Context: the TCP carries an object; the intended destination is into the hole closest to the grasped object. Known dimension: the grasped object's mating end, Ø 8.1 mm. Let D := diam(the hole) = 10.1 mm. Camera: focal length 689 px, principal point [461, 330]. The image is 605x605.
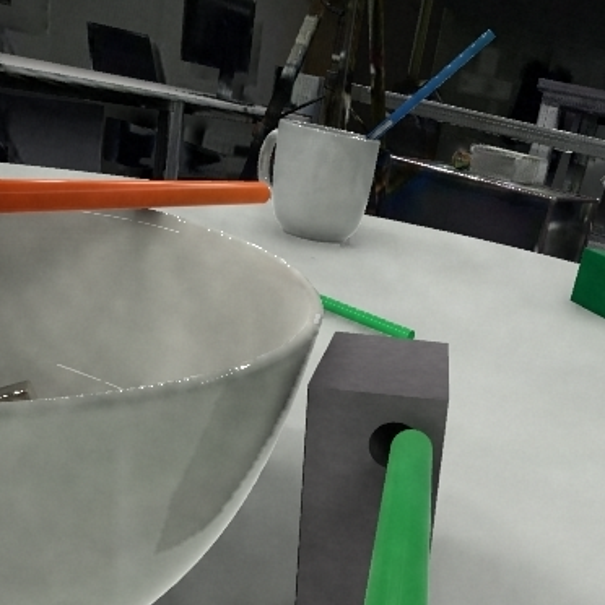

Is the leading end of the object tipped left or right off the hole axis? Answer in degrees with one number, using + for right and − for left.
0
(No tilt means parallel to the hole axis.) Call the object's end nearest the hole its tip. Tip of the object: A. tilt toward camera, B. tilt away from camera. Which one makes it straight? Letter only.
A
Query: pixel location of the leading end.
[411, 448]
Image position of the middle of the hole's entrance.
[394, 446]
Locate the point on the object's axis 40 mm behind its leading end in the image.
[400, 567]
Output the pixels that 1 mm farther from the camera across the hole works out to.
4.6
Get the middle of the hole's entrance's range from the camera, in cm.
13.7 cm
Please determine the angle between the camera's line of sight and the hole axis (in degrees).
27°
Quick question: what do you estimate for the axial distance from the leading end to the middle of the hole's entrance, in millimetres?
0.5 mm
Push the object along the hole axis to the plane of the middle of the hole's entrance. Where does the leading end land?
[411, 447]
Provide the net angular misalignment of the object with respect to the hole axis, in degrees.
3°
